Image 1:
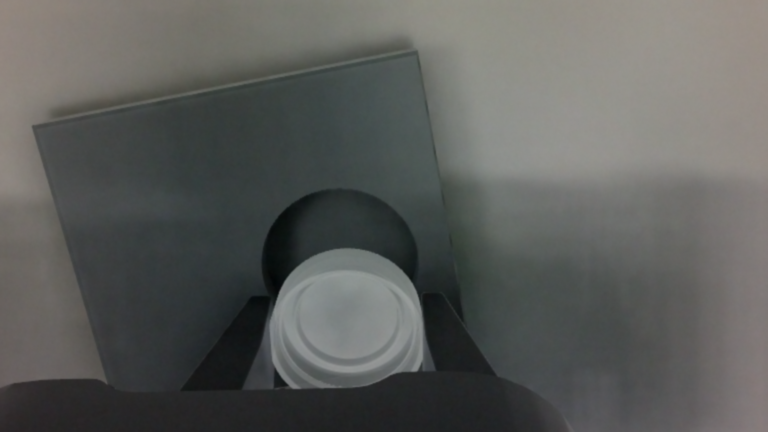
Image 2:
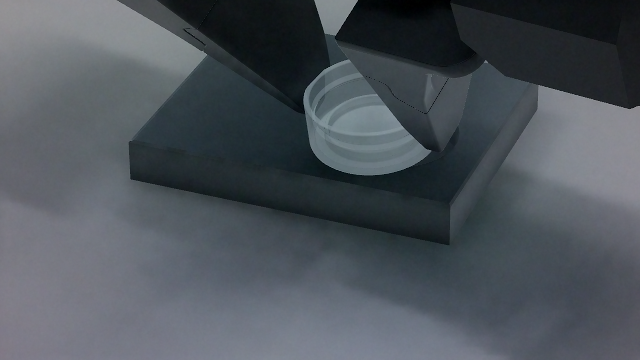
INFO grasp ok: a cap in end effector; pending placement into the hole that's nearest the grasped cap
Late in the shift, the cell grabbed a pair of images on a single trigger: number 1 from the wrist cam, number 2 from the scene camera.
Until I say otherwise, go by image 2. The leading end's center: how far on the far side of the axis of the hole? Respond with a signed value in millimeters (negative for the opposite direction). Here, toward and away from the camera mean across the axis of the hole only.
-8.6

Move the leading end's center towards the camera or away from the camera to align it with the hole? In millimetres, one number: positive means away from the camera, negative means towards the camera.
8.6

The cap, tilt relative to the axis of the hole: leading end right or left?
right

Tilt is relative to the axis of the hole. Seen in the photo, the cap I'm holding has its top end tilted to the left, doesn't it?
Yes

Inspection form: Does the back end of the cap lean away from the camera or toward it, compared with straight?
The back end leans 6° toward the camera.

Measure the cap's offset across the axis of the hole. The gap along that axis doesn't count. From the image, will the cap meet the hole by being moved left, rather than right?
No
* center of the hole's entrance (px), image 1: (340, 265)
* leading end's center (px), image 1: (348, 312)
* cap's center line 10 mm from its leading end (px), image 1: (346, 337)
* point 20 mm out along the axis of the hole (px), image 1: (336, 298)
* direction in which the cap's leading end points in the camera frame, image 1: [-0.01, -0.37, 0.93]
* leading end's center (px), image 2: (374, 136)
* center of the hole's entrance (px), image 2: (388, 131)
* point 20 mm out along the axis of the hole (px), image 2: (389, 54)
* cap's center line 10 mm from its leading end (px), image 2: (371, 101)
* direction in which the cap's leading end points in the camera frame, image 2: [0.08, 0.79, 0.61]
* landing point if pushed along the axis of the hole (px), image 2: (374, 151)
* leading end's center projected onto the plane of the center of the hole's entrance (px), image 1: (349, 306)

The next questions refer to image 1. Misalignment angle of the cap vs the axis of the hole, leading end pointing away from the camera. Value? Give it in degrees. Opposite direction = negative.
-8
